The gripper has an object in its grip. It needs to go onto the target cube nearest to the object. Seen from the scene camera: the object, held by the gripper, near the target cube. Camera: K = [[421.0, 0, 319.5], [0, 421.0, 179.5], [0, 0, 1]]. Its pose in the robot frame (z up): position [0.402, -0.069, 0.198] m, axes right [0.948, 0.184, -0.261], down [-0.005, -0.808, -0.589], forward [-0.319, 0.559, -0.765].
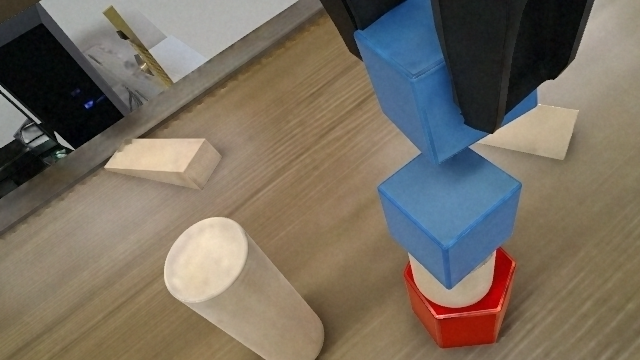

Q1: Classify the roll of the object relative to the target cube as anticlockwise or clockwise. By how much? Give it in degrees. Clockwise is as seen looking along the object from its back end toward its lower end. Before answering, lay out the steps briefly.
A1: Across its lower end, its midline runs from [406, 138] to [500, 81]
Matched to the target cube, that would run from [412, 143] to [492, 77]
So it's rolled about 11° clockwise
Answer: clockwise, 11°
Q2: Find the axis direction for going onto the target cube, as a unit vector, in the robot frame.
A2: [0.00, 0.00, -1.00]
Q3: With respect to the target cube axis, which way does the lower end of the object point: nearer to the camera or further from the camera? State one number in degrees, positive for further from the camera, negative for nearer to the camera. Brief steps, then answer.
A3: If it were straight, the object would be seen about 45° from end-on
It's seen about 48° from end-on
Its back end leans 48 - 45 = 3° further from the camera, so its lower end points nearer to the camera
Answer: -3
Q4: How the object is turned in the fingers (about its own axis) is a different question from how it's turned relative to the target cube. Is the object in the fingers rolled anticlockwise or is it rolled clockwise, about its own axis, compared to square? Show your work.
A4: Across its lower end, its midline runs from [406, 138] to [500, 81]
Square in the fingers, that would run from [412, 143] to [492, 77]
So it's rolled about 11° clockwise
Answer: clockwise
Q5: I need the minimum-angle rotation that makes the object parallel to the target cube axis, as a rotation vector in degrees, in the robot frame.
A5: [2, 7, 0]
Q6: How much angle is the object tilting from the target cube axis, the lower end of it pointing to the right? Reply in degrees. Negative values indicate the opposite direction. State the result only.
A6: +7
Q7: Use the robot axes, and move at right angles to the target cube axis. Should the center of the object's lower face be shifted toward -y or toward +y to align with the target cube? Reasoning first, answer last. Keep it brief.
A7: Move to the right ≈ -2.7 mm, along [1.00, 0.04, 0.00]
Move further from the camera ≈ -16.8 mm, along [-0.04, 1.00, 0.00]
y: -2.7 × 0.04 + -16.8 × 1.0 = -16.9 mm
Answer: -y
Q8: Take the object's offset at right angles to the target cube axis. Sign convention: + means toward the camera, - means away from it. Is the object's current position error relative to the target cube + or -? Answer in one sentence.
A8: The error is -.
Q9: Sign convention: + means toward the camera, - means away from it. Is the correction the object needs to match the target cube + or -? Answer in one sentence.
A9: The correction is +.
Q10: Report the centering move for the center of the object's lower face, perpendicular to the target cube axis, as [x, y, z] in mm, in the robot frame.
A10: [-2.1, -16.9, 0.0]
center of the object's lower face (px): [453, 109]
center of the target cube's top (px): [446, 185]
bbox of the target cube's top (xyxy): [374, 131, 526, 250]
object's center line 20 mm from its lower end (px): [441, 49]
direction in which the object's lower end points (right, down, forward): [0.37, 0.61, 0.70]
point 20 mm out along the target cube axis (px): [443, 137]
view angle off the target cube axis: 35°
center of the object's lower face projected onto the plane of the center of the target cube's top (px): [454, 139]
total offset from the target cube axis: 17.0 mm
